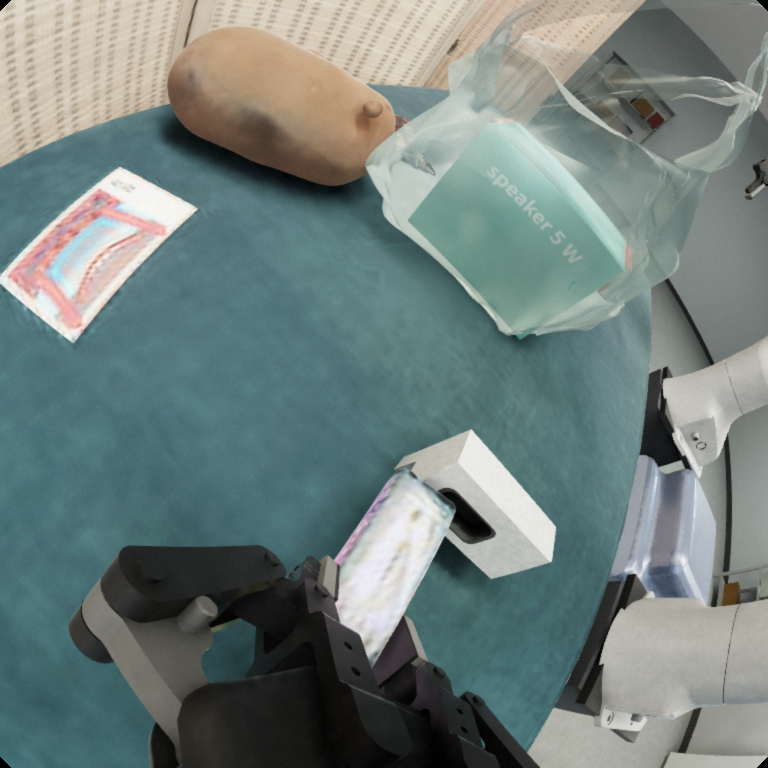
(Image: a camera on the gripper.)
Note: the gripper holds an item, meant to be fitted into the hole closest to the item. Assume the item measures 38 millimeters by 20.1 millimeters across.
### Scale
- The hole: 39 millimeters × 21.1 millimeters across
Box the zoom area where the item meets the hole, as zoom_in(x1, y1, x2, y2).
zoom_in(290, 420, 560, 690)
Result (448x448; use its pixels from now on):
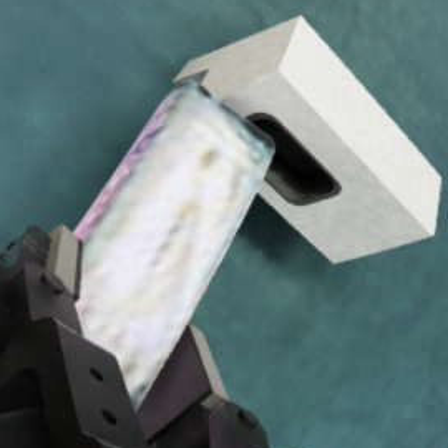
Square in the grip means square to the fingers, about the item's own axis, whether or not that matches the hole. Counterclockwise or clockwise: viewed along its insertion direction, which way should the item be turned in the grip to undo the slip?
It should be turned clockwise in the grip.
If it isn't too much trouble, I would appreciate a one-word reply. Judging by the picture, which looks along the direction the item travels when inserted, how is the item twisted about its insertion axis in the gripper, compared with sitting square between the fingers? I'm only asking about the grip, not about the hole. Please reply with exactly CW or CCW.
CCW
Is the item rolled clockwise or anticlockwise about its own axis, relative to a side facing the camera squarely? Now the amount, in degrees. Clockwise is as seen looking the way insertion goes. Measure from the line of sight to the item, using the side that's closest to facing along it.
clockwise, 13.4°
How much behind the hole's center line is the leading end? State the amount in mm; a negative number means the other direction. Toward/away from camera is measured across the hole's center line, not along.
-11
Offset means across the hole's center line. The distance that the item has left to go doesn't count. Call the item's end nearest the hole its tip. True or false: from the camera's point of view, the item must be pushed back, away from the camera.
True
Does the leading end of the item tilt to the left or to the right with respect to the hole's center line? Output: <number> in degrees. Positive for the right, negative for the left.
1.9
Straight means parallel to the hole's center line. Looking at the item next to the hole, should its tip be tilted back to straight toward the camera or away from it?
Its tip should be tilted back away from the camera.
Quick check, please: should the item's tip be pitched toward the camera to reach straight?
No
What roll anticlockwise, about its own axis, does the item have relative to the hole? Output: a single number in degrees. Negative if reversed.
13.0
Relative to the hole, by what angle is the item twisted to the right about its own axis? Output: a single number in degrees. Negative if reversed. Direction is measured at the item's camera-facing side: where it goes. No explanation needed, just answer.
-13.0
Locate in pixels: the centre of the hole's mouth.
(281, 162)
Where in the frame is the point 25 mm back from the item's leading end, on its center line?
(190, 174)
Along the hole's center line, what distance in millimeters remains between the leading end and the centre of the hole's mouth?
1 mm
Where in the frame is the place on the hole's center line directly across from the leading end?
(280, 165)
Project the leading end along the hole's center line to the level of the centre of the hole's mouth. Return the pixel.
(223, 115)
